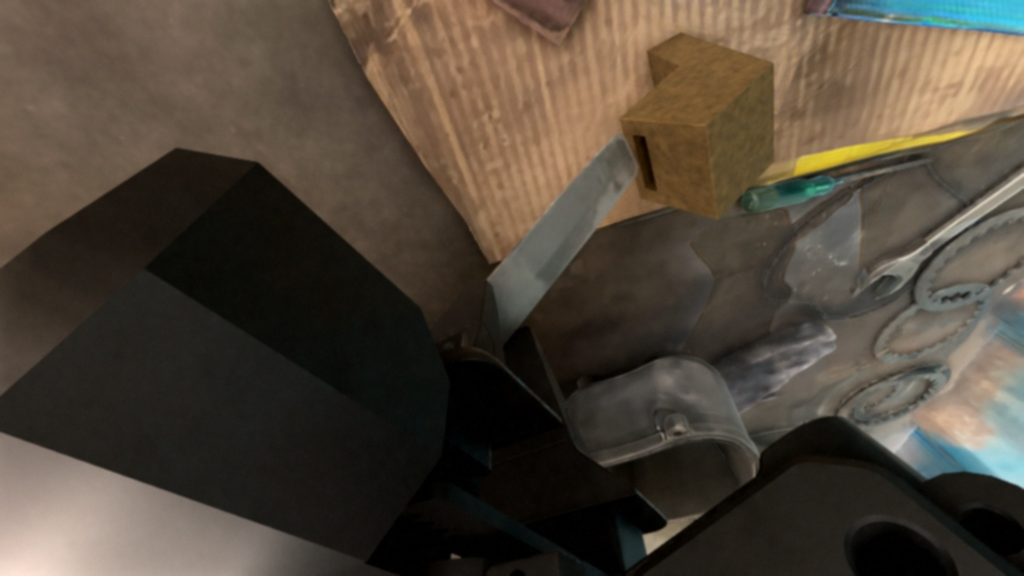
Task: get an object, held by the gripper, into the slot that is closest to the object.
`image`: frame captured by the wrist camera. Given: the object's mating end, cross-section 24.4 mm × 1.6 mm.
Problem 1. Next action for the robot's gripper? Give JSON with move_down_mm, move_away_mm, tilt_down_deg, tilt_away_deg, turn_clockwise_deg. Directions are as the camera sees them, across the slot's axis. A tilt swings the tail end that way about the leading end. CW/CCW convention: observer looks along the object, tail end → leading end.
{"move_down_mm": 9.1, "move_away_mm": 3.8, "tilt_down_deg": -7, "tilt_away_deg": 2, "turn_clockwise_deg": 8}
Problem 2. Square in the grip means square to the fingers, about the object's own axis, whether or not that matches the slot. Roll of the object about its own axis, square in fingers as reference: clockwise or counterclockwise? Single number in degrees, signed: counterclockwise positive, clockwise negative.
0
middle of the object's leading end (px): (630,150)
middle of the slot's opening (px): (645,164)
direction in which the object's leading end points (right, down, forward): [0.62, -0.74, 0.25]
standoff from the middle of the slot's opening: 4.0 mm
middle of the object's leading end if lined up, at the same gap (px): (639,169)
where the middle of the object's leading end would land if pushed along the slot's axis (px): (636,145)
